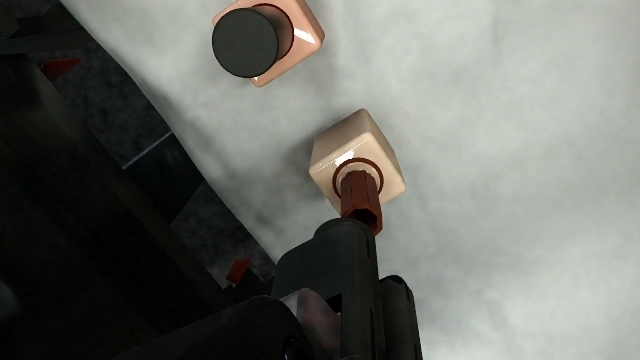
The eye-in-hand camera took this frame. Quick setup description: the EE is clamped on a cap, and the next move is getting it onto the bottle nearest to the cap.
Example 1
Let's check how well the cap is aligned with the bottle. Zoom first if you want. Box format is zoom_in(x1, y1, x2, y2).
zoom_in(250, 150, 400, 300)
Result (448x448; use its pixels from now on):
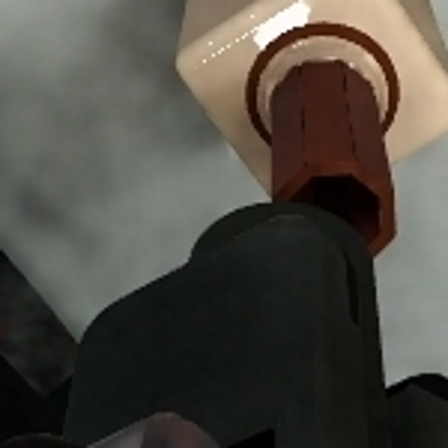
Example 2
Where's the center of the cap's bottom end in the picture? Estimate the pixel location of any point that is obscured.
[280, 272]
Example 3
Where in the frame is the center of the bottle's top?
[333, 217]
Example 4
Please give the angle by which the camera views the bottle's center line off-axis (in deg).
27 degrees
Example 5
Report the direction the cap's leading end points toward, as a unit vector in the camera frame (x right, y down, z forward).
[0.04, -0.56, 0.83]
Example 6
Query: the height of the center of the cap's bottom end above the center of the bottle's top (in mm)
11 mm
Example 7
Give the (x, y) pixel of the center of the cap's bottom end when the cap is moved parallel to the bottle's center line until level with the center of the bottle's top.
[279, 218]
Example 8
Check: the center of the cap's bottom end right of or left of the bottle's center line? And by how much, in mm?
Left, 5 mm
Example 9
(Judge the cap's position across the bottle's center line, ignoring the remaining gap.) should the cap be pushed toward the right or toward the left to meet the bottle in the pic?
toward the right
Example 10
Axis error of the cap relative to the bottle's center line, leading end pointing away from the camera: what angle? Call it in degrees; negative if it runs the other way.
-12
